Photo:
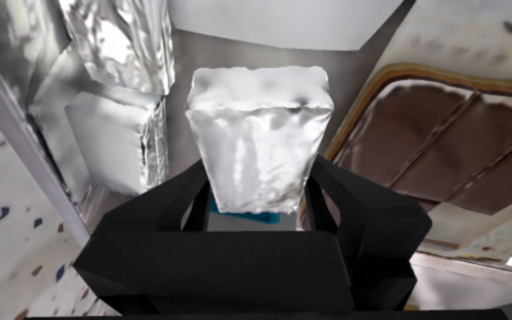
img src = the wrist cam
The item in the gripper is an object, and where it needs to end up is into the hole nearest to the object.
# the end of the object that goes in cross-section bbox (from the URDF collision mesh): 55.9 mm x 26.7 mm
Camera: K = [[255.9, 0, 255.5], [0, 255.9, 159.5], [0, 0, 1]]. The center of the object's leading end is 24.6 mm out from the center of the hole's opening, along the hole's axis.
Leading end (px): (257, 198)
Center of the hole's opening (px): (242, 200)
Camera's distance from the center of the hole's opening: 21.5 cm
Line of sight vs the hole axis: 33.7 degrees
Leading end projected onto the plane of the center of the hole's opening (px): (251, 215)
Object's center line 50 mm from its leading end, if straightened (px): (274, 152)
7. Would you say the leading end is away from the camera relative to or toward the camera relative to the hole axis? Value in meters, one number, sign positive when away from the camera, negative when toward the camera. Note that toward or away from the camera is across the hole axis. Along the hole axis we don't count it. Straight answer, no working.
-0.0104
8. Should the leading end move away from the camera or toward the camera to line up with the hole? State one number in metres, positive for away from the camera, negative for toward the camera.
0.0104
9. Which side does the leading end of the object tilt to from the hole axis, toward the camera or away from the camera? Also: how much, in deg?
Away, 11.9 degrees
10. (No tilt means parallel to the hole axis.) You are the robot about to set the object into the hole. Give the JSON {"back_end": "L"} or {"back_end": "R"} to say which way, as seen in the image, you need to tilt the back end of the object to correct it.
{"back_end": "R"}
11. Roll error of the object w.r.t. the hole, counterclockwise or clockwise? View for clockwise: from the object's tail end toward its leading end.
Counterclockwise
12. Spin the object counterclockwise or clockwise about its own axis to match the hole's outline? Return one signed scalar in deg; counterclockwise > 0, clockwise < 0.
-6.6
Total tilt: 14.4 degrees
